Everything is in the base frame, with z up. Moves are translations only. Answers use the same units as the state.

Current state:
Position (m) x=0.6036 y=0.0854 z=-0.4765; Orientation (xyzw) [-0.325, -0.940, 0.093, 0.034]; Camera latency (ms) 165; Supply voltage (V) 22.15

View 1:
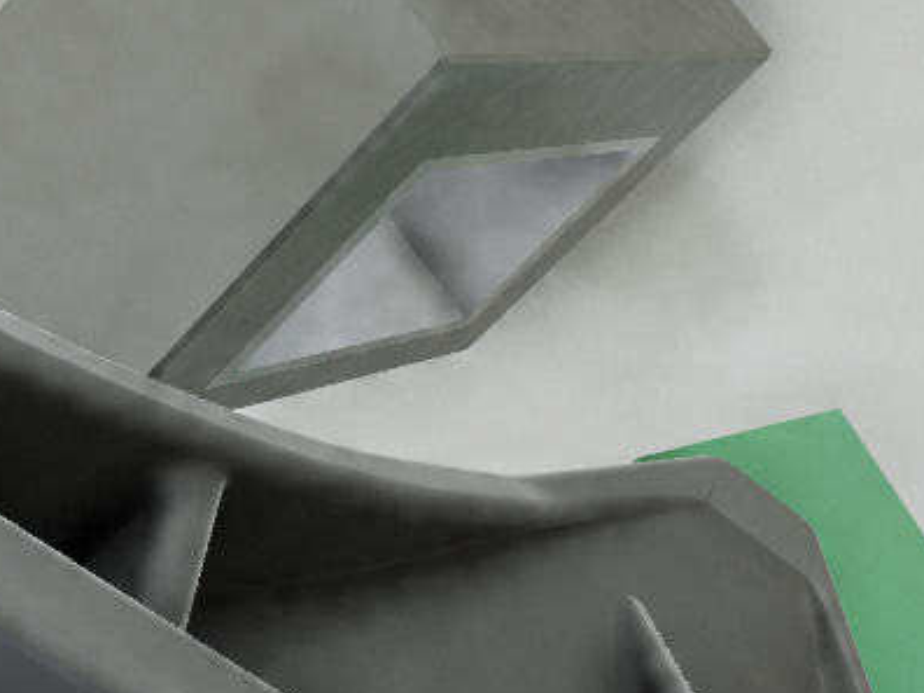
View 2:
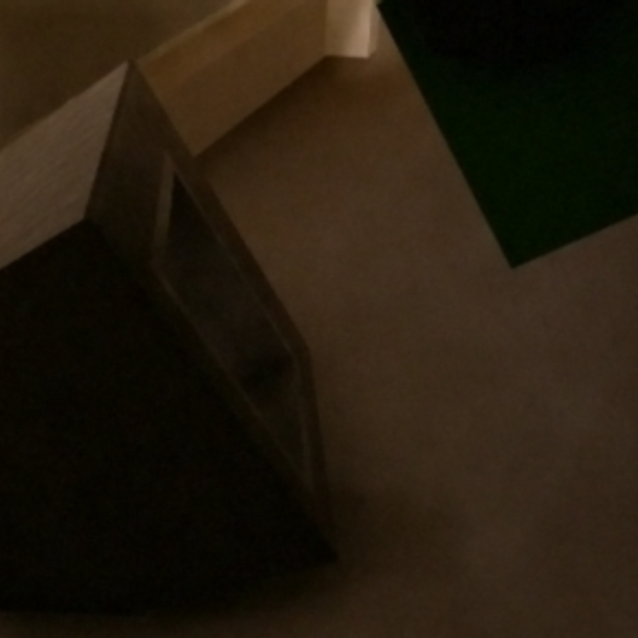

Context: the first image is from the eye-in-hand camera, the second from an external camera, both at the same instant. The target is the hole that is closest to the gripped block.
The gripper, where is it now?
x=0.6036 y=0.0854 z=-0.4765
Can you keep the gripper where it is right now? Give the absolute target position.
x=0.6036 y=0.0854 z=-0.4765
